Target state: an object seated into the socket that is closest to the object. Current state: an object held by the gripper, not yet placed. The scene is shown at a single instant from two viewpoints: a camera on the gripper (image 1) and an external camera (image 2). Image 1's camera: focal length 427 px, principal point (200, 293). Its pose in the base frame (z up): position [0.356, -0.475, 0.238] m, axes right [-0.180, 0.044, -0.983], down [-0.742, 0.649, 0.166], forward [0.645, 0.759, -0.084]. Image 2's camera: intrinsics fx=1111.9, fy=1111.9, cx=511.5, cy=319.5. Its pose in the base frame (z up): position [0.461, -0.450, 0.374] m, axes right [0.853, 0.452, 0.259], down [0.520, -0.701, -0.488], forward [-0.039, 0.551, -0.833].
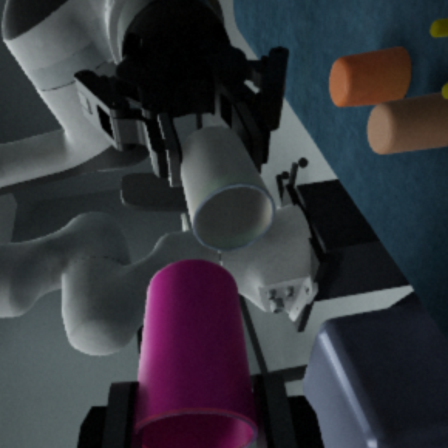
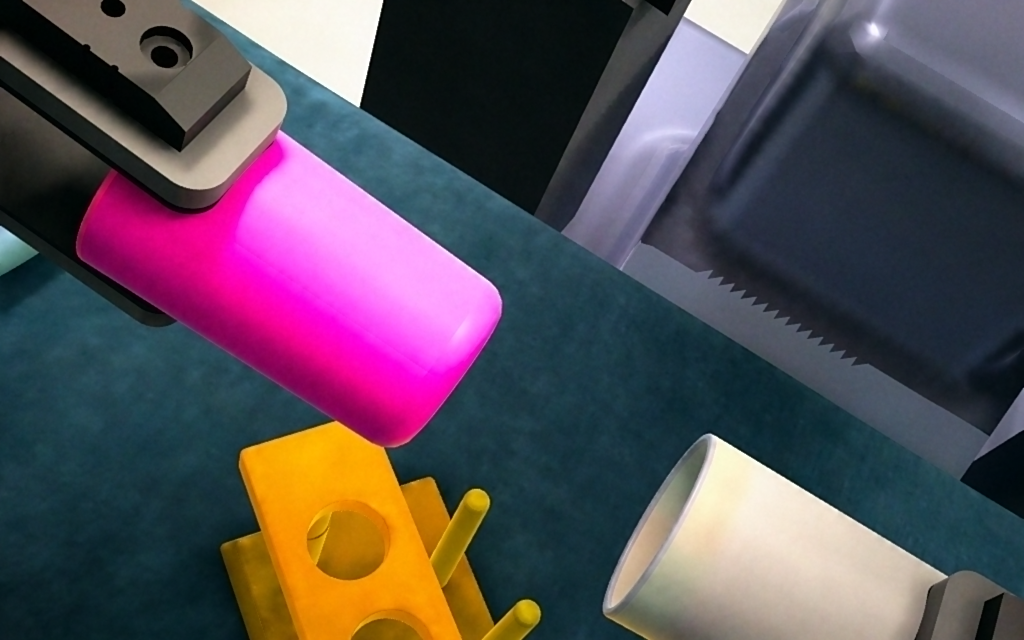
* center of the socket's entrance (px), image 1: (234, 220)
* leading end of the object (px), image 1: (192, 284)
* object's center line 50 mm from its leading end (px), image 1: (197, 428)
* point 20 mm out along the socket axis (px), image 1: (246, 252)
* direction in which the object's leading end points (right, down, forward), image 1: [-0.04, -0.77, 0.64]
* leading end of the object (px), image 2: (455, 378)
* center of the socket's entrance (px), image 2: (656, 522)
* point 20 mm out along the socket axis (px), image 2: (556, 461)
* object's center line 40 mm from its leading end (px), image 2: (236, 219)
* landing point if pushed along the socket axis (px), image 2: (689, 521)
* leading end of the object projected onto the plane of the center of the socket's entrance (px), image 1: (174, 209)
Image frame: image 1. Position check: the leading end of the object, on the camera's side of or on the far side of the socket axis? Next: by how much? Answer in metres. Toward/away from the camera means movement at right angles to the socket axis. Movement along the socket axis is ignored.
camera's side, 0.0150 m
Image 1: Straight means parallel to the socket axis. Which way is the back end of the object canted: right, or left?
It's canted left.
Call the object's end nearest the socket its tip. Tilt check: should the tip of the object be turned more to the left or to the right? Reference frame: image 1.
left
